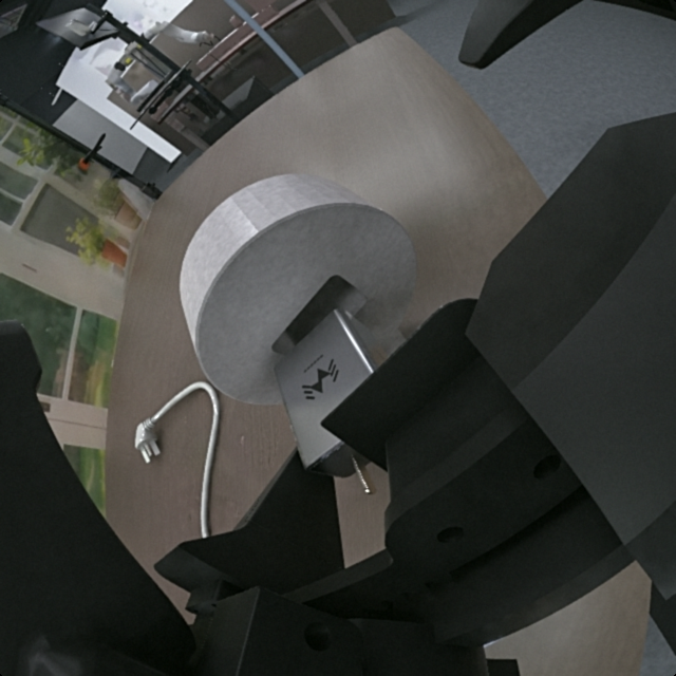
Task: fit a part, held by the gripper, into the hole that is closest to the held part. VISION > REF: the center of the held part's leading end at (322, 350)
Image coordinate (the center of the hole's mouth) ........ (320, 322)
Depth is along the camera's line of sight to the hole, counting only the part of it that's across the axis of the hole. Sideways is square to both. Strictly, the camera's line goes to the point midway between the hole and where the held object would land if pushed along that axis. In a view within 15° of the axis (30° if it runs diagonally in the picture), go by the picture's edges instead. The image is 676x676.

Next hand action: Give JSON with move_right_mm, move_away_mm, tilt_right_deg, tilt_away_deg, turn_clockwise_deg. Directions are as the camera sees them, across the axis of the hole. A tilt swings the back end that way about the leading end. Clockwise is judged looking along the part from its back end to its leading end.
{"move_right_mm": 6.7, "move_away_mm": -6.6, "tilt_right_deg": 7, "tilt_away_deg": 9, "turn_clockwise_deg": -3}

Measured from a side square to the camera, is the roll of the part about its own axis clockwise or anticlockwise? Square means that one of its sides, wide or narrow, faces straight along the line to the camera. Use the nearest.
anticlockwise

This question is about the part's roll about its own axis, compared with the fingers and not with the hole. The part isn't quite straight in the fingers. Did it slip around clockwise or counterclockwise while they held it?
It slipped around clockwise, 5.7 degrees.

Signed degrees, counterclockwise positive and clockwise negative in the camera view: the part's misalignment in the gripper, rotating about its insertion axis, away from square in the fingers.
-5.7°
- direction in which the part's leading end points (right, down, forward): [-0.34, -0.63, 0.70]

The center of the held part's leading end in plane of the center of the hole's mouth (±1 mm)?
no
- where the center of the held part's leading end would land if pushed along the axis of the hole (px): (314, 338)
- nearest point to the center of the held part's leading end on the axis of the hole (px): (329, 334)
